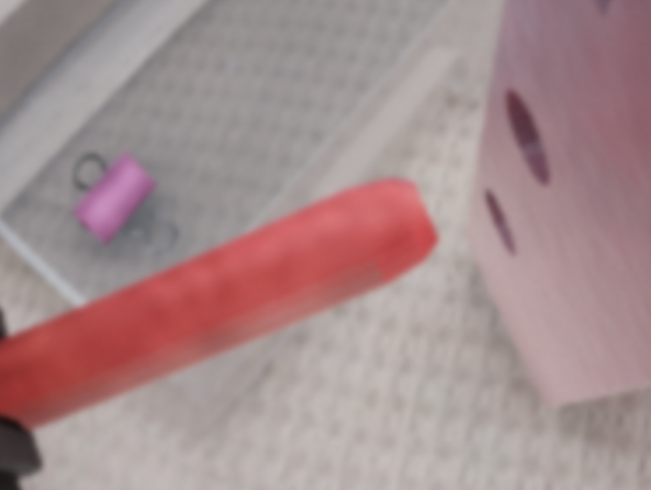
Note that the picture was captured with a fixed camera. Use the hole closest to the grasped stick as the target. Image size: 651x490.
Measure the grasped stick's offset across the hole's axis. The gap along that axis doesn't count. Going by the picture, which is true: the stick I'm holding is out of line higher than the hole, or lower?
lower
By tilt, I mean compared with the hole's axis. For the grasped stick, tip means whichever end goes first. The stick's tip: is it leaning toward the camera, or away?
toward
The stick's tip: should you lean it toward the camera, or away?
away
